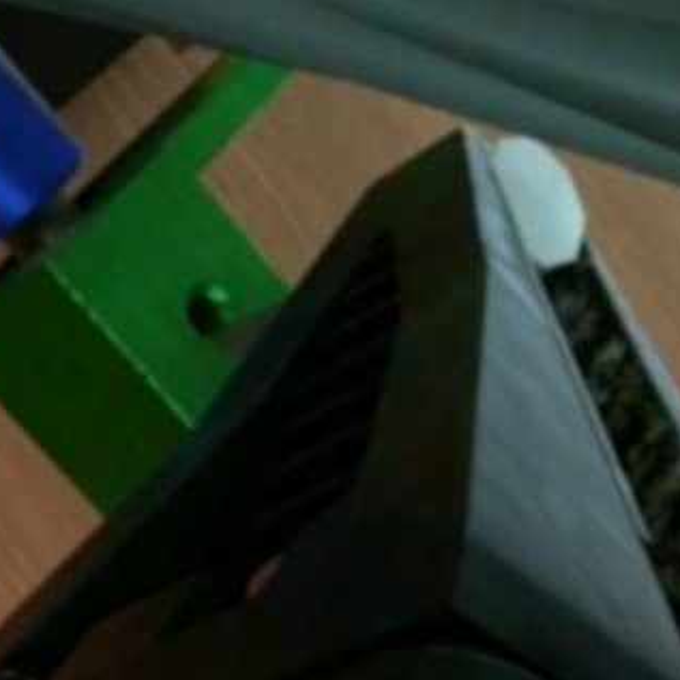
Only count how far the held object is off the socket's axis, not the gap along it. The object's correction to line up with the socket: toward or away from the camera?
Away

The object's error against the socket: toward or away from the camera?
Toward

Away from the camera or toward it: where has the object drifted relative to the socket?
Toward it

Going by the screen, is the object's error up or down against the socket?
The error is down on the screen.

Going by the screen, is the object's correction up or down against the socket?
The correction is up on the screen.
